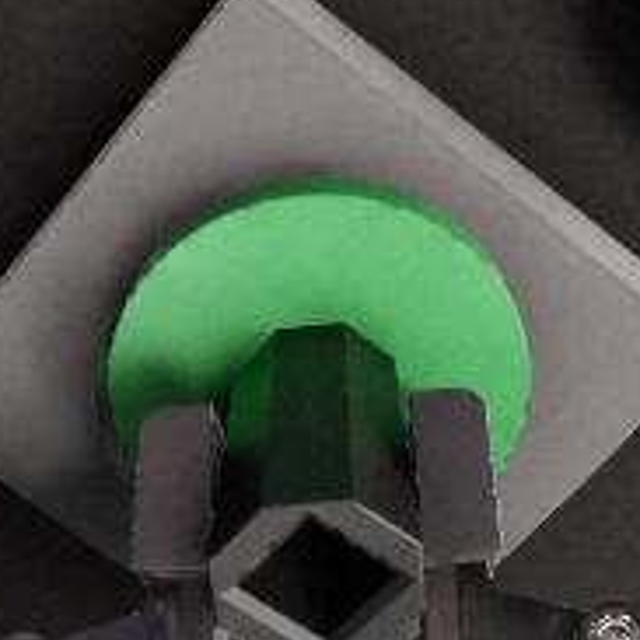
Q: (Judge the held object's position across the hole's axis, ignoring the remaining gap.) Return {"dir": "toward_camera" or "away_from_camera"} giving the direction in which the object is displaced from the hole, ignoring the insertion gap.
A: {"dir": "toward_camera"}
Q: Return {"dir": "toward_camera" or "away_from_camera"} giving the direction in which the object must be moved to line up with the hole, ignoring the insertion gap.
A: {"dir": "away_from_camera"}
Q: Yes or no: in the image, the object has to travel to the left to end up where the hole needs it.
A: Yes
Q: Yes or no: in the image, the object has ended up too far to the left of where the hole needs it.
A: No
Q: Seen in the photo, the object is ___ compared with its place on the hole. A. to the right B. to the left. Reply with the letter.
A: A
